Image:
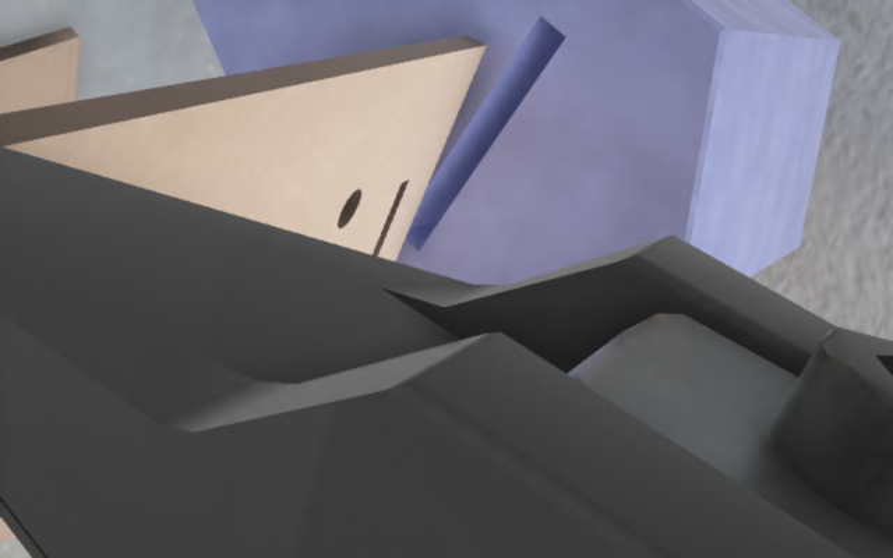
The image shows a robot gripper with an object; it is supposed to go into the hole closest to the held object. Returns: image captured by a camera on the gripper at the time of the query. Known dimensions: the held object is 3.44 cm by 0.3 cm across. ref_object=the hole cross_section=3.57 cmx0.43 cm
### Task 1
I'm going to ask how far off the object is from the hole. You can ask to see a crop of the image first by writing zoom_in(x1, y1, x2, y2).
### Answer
zoom_in(110, 0, 650, 540)
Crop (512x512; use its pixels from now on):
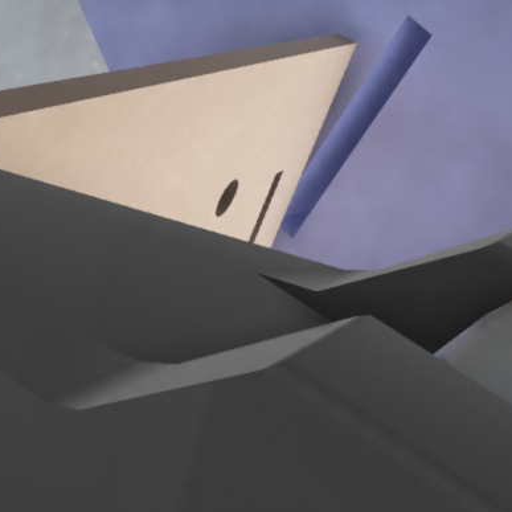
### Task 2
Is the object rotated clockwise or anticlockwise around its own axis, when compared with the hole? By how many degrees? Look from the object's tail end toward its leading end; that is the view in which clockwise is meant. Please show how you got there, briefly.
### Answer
Across its leading end, its midline runs from (290, 147) to (308, 156)
Matched to the hole, that would run from (291, 145) to (307, 158)
So it's rolled about 12° anticlockwise
Answer: 12° anticlockwise
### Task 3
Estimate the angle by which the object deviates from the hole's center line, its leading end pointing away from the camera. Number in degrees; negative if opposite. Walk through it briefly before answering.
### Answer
If it were straight, the object would be seen about 33° from end-on
It's seen about 22° from end-on
Its tail end leans 33 - 22 = 11° nearer to the camera, so its leading end points further from the camera
Answer: +11
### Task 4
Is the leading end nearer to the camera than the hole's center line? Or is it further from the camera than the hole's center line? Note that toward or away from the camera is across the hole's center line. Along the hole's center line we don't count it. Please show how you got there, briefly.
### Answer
Leading end at (299, 151), hole at (347, 133)
Gap along the axis ≈ 1.0 mm
Pushed straight in, it lands at (303, 151)
Its miss has a component of 45.5 px further from the camera
Scale that way ≈ 6.12 px/mm
Offset = 45.5 / 6.12 = 7.4 mm
Answer: further
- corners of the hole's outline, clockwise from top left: (408, 15), (432, 35), (292, 238), (272, 219)
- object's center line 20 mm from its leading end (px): (243, 178)
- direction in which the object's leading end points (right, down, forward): [0.33, -0.27, 0.91]
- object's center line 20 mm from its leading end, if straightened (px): (213, 163)
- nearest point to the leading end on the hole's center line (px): (343, 133)
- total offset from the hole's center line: 7.6 mm
